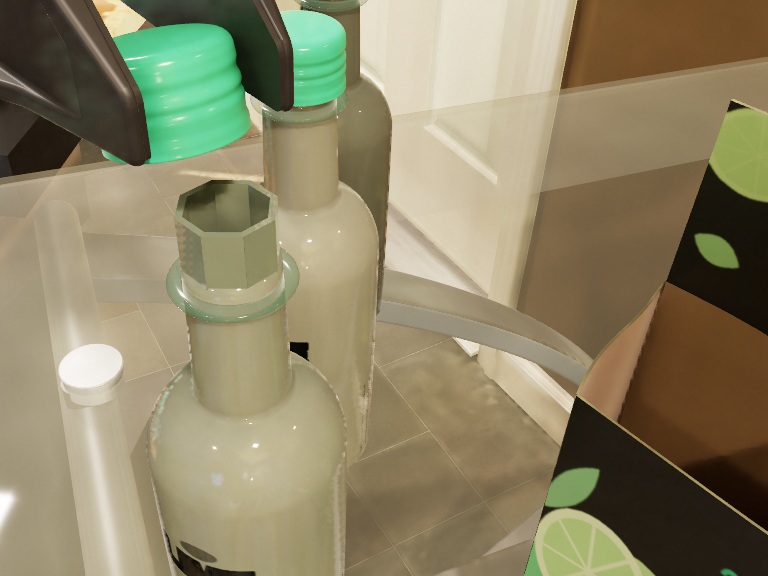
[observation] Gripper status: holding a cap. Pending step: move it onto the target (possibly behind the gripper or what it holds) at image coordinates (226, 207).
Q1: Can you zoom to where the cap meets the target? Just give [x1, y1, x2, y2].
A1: [0, 0, 370, 370]
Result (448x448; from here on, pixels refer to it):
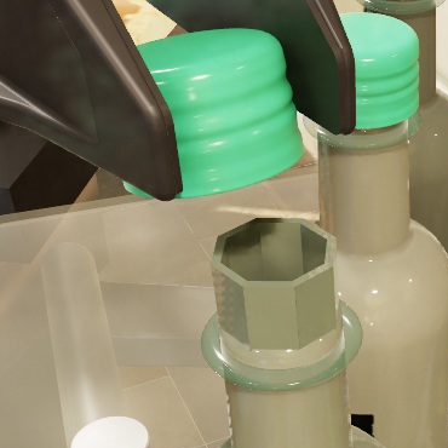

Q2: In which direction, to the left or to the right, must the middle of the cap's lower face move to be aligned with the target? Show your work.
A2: Bottom at (215, 166), target at (274, 250)
Gap along the axis ≈ 18.4 mm
Pushed straight on, it lands at (229, 271)
Its miss has a component of 47.1 px to the left
Scale that way ≈ 6.54 px/mm
Offset = 47.1 / 6.54 = 7.2 mm
Answer: Right

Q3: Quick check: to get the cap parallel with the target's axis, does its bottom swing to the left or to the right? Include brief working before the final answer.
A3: Bottom at (215, 166)
10 mm back along its center line: (198, 96)
If it were straight, that would be at (207, 101)
The difference has a component of 9.2 px to the left
At about 7.54 px/mm, that's 9.2 / 7.54 = 1.2 mm
Its upper end leans asin(1.2 / 10) = 7° that way, so its bottom points to the right
Answer: Left

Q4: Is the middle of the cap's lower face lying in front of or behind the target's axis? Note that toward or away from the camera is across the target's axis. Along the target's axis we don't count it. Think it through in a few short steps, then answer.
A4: Bottom at (215, 166), target at (274, 250)
Gap along the axis ≈ 18.4 mm
Pushed straight on, it lands at (229, 271)
Its miss has a component of 16.2 px toward the viewer
Scale that way ≈ 3.7 px/mm
Offset = 16.2 / 3.7 = 4.4 mm
Answer: In front

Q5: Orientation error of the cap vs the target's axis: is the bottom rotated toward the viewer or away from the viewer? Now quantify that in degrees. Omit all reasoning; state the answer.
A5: 13° toward
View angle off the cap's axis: 73°
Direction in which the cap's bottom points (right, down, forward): [0.12, 0.86, 0.49]
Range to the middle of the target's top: 16.4 cm
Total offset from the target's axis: 8.4 mm
